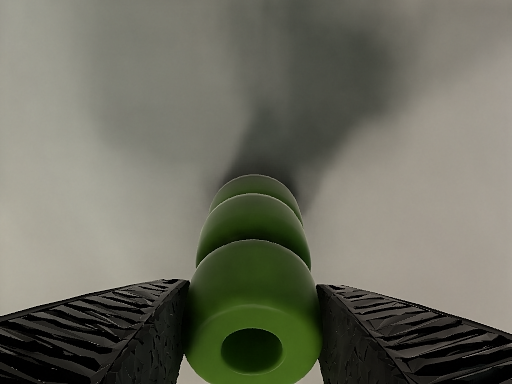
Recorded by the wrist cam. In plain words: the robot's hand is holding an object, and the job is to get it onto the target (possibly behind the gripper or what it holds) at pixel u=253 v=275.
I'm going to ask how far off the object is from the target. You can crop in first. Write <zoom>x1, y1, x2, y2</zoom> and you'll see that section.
<zoom>120, 150, 350, 380</zoom>
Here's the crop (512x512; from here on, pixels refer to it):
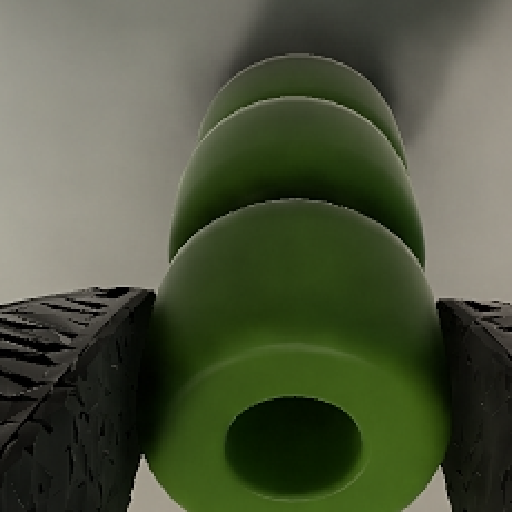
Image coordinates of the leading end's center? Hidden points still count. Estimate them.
(295, 299)
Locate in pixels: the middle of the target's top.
(298, 280)
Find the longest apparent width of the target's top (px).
249
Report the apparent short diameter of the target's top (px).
210
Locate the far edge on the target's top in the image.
(302, 382)
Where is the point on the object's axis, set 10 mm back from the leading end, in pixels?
(294, 370)
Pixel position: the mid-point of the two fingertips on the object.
(294, 334)
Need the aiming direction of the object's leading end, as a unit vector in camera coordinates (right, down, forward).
[0.00, -0.48, 0.88]
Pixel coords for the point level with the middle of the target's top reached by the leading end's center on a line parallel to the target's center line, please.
(294, 285)
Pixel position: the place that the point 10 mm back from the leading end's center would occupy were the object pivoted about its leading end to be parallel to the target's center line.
(297, 361)
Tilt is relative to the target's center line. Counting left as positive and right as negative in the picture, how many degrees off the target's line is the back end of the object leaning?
2°
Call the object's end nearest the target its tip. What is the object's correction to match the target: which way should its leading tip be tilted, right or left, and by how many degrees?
Left, 2 degrees
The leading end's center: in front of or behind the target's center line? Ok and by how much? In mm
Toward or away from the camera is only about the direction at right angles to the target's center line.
0.6 mm behind
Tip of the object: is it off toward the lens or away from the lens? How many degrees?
Toward the lens, 6°
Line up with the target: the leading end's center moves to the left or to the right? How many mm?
0.4 mm right
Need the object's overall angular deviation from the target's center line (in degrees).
6
